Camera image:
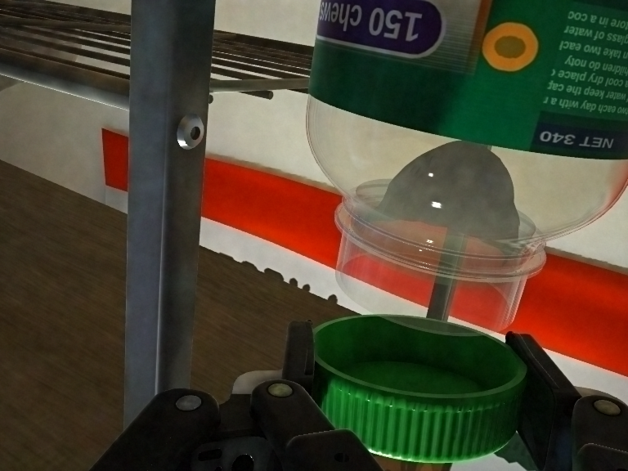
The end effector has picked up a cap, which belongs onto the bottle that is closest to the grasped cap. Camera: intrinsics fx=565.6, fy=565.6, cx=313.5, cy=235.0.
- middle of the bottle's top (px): (423, 288)
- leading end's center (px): (412, 348)
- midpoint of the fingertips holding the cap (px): (402, 349)
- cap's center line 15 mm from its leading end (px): (407, 399)
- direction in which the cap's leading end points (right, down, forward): [0.06, -0.98, -0.18]
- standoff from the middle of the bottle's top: 13.9 mm
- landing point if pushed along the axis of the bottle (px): (423, 303)
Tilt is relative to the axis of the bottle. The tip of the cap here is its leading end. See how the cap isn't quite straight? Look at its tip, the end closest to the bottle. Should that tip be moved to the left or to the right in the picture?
Right
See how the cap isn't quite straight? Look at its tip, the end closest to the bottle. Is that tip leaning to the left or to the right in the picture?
Left
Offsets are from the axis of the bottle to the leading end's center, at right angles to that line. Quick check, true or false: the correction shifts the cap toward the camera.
False
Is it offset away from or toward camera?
Toward
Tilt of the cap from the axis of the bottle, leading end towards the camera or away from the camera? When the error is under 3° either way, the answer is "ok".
away
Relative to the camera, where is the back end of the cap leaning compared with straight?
Toward the camera
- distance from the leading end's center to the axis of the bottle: 9.5 mm
